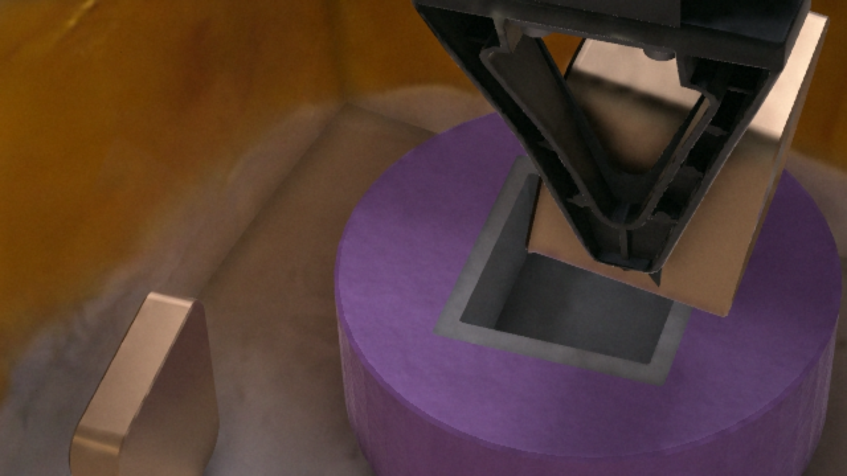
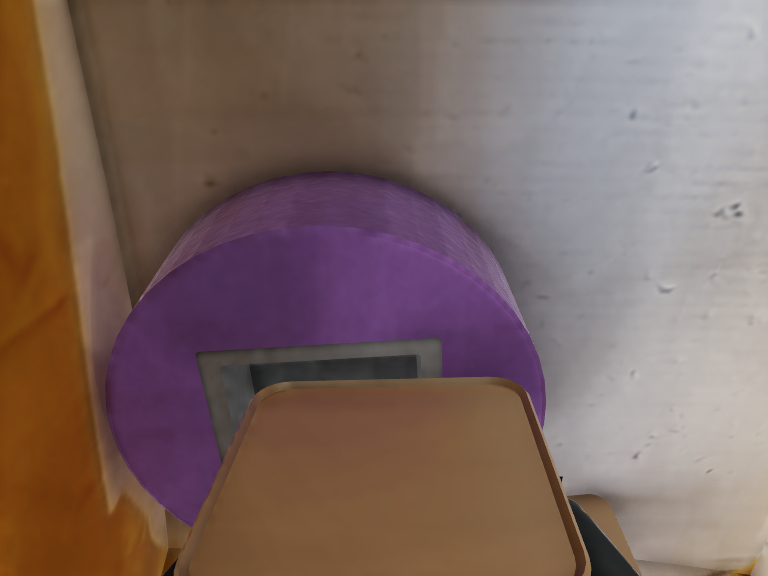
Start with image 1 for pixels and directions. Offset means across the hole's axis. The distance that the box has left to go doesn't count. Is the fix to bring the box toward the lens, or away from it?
Away from the lens, 20.0 mm.
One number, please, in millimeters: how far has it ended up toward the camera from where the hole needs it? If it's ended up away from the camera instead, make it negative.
+20.0 mm
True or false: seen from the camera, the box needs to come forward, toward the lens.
False
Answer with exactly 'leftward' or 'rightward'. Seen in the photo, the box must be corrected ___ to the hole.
leftward
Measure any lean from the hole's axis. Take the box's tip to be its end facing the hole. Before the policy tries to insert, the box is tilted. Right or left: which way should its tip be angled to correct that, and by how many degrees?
Right, 9 degrees
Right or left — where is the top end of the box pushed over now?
It is pushed over to the right.
